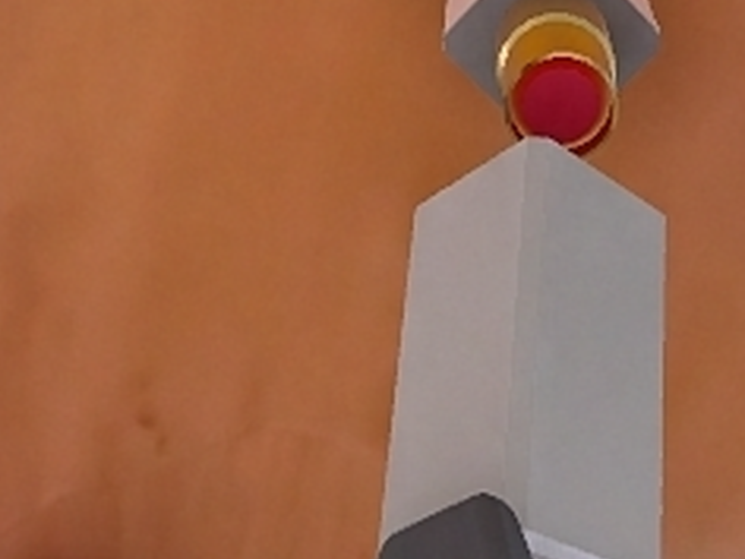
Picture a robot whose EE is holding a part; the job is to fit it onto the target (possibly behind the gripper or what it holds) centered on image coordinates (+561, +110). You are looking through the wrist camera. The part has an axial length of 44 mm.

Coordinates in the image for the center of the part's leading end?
(539, 217)

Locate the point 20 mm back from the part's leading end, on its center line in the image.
(530, 375)

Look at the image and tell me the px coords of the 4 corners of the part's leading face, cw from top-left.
(406, 213), (537, 130), (674, 222), (541, 289)

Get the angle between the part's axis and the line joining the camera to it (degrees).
55

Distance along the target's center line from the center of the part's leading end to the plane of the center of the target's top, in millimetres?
9.0 mm

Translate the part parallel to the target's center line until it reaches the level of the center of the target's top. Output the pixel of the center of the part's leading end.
(537, 184)

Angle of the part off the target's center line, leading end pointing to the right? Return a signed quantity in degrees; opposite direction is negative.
8

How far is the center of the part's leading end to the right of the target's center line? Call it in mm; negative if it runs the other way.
-3.7

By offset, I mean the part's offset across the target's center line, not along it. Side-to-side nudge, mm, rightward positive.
3.7 mm

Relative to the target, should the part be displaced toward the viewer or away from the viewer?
Toward the viewer

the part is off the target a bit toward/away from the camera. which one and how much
away, 8.7 mm

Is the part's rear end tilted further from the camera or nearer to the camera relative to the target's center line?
further
